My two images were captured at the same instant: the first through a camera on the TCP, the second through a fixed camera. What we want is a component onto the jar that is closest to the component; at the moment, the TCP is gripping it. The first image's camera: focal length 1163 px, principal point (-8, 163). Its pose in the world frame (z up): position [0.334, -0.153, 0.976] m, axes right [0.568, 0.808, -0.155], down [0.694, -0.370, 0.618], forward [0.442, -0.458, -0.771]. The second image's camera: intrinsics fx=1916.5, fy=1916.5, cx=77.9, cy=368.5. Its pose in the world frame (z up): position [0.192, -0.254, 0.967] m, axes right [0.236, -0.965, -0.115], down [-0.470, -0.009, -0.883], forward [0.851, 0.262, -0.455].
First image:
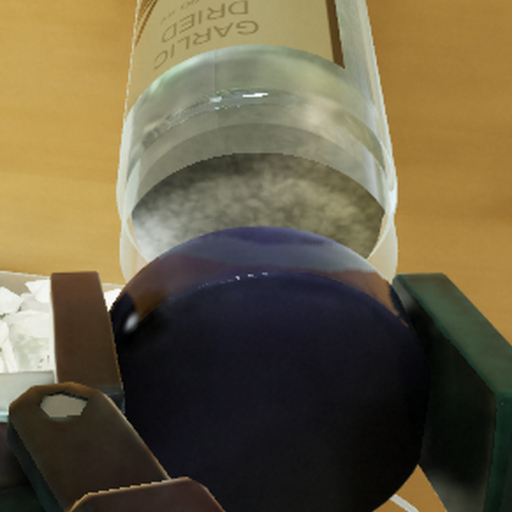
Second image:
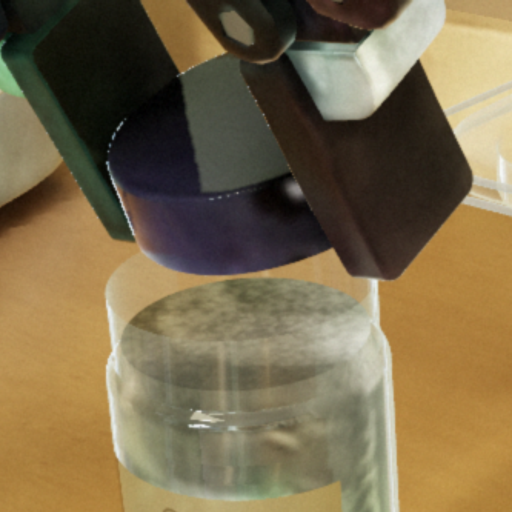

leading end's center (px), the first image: (252, 363)
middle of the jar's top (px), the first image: (254, 221)
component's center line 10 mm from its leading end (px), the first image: (261, 405)
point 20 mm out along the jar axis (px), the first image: (257, 317)
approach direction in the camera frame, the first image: [0.15, -0.62, 0.77]
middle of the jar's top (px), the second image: (244, 330)
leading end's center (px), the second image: (279, 185)
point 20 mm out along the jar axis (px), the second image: (234, 204)
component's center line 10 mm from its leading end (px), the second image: (259, 127)
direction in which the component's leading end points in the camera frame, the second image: [0.34, 0.78, 0.52]
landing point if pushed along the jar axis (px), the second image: (288, 304)
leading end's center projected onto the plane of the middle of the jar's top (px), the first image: (250, 270)
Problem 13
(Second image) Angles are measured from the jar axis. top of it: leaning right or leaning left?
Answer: left
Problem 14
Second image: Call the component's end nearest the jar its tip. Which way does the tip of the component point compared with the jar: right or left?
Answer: Right
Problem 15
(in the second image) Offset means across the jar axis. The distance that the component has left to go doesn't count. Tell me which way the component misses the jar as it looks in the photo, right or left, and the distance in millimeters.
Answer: Right, 7 millimeters
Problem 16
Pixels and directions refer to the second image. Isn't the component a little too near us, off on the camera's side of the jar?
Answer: No
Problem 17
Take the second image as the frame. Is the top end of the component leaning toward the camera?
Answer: Yes
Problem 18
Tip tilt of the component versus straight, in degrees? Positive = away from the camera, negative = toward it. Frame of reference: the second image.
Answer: +7°
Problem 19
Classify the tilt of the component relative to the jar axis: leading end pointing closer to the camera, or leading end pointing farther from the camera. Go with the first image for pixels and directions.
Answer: farther
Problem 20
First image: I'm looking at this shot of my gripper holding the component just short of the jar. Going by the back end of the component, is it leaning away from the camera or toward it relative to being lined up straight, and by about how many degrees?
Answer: Toward the camera, 14°
